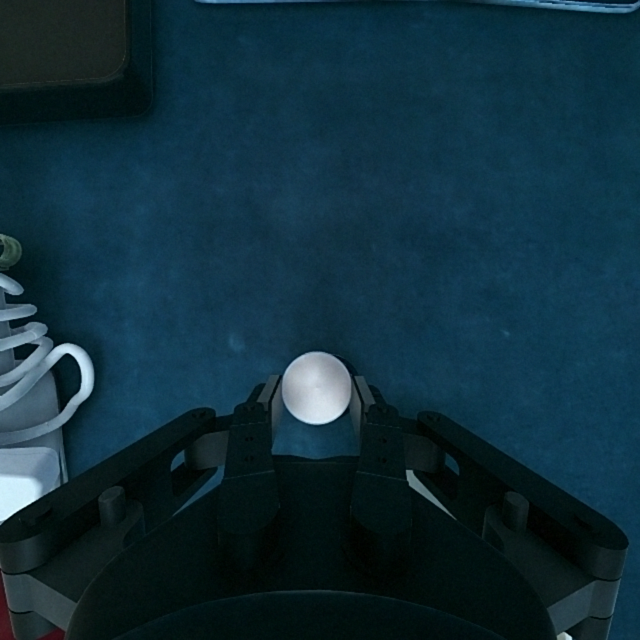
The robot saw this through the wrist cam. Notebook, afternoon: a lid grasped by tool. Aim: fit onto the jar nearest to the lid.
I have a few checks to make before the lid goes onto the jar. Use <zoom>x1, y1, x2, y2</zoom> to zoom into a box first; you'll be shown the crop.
<zoom>240, 300, 410, 470</zoom>
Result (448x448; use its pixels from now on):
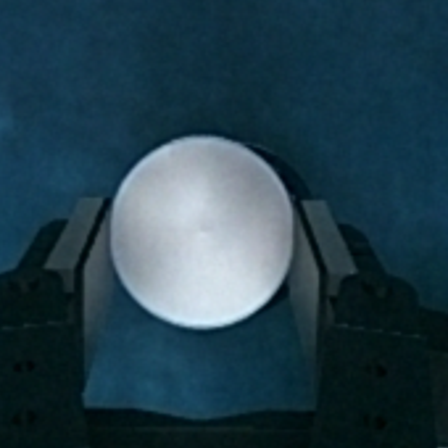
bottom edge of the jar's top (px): (237, 316)
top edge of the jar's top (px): (237, 157)

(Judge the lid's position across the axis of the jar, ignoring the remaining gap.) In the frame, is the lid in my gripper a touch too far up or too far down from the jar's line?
up

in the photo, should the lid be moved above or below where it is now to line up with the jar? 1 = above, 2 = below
2
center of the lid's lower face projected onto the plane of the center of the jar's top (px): (202, 221)
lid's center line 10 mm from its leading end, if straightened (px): (201, 230)
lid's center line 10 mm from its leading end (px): (202, 230)
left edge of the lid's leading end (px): (115, 223)
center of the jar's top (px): (237, 236)

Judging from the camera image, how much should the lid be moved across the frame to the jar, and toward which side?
8 mm toward the right

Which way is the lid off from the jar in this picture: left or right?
left
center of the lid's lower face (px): (202, 223)
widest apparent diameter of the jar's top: 158 px
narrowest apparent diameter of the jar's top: 153 px

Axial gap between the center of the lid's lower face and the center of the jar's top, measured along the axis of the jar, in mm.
Hard to tell when looking along the axis: about 0 to 16 mm. A side view would help.
